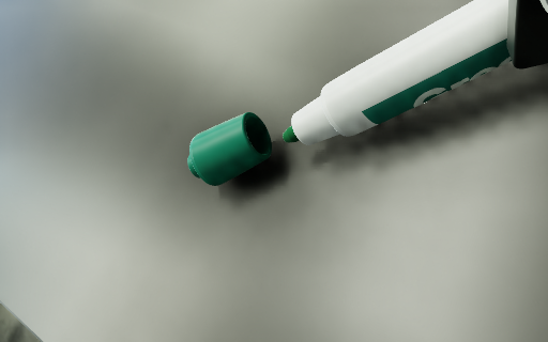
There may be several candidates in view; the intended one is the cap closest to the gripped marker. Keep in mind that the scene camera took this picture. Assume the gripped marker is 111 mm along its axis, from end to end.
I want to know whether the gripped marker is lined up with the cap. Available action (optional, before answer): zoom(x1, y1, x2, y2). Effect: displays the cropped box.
zoom(180, 10, 420, 250)
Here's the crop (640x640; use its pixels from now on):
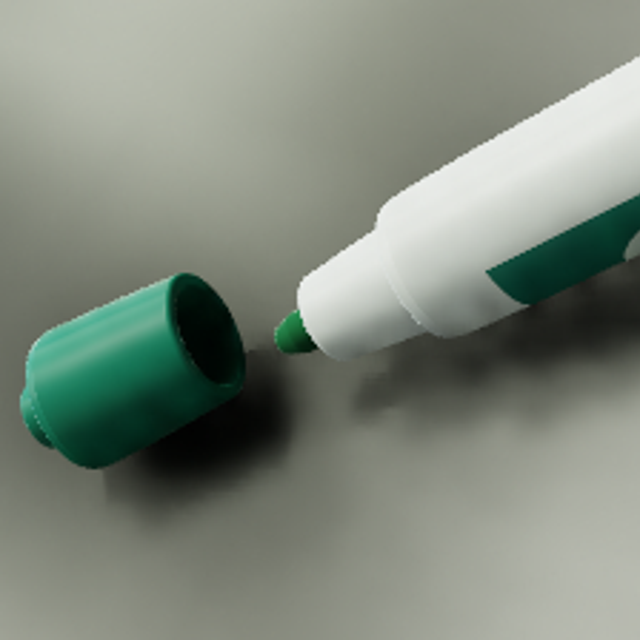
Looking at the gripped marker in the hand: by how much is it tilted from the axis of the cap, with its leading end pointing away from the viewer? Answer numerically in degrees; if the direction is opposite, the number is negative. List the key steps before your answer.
If it were straight, the gripped marker would be seen about 63° from end-on
It's seen about 58° from end-on
Its back end leans 63 - 58 = 5° toward the viewer, so its leading end points away from the viewer
=> 5
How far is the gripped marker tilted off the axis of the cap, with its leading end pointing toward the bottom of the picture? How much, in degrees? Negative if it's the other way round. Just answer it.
3
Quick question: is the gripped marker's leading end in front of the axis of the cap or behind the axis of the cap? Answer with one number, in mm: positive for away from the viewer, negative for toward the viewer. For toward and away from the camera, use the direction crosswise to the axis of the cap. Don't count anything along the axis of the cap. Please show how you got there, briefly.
Leading end at (281, 342), cap at (209, 334)
Gap along the axis ≈ 10.3 mm
Pushed straight in, it lands at (212, 372)
Its miss has a component of 12.0 px toward the viewer
Scale that way ≈ 4.0 px/mm
Offset = 12.0 / 4.0 = 3.0 mm
=> -3.0
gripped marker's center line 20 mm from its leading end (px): (415, 273)
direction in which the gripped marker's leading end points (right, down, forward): [-0.74, 0.36, 0.57]
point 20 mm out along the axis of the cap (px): (343, 273)
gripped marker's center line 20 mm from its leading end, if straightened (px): (425, 280)
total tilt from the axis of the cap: 6°
